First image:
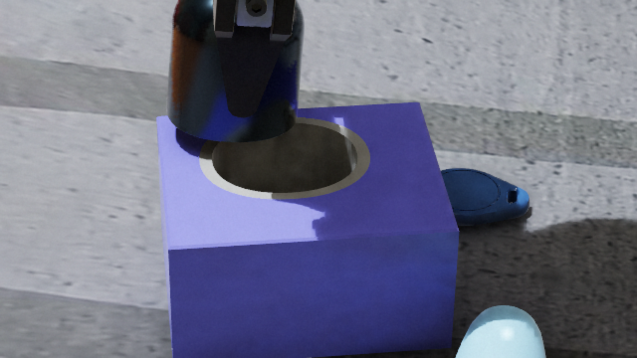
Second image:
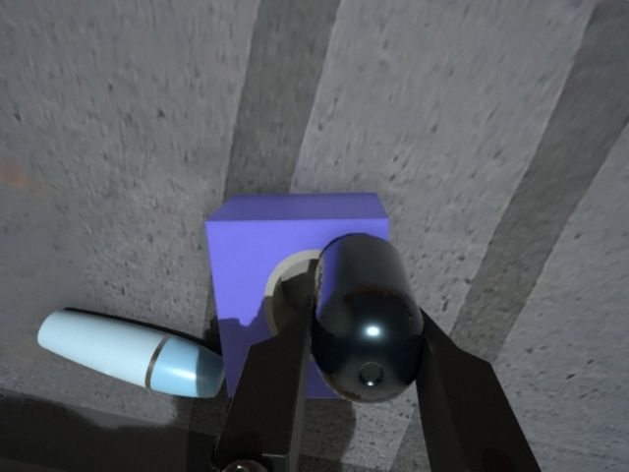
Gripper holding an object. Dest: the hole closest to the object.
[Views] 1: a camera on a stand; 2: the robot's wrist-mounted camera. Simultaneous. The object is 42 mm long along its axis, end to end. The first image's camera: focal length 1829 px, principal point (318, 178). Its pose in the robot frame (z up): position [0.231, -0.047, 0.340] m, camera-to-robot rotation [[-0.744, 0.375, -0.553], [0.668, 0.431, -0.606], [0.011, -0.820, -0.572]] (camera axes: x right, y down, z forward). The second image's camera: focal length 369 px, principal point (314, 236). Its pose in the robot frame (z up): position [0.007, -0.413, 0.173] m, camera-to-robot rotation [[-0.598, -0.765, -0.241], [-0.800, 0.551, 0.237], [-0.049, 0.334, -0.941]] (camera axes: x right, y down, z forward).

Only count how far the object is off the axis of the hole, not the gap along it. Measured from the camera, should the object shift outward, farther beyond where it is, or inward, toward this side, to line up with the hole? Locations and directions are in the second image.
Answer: Outward
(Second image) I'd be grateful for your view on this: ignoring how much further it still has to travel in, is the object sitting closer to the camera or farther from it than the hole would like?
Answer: closer
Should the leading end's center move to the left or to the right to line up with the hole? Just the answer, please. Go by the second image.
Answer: Left
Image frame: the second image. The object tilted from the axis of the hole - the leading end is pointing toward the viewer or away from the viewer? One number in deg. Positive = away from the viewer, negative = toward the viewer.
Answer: -4.5
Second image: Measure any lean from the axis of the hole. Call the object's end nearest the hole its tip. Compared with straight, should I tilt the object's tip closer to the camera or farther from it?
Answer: Farther from the camera.
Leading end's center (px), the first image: (231, 112)
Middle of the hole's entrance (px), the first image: (284, 156)
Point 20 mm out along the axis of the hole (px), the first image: (284, 96)
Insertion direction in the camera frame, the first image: [-0.01, 0.82, 0.57]
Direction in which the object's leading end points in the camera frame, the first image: [-0.09, 0.82, 0.56]
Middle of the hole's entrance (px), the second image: (318, 309)
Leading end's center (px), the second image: (360, 283)
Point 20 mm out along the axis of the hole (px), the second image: (315, 341)
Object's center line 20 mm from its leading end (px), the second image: (364, 319)
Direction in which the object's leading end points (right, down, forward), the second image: [0.05, -0.41, 0.91]
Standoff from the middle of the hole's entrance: 6 mm
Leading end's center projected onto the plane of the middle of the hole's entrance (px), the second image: (359, 275)
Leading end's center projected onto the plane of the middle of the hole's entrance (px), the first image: (232, 130)
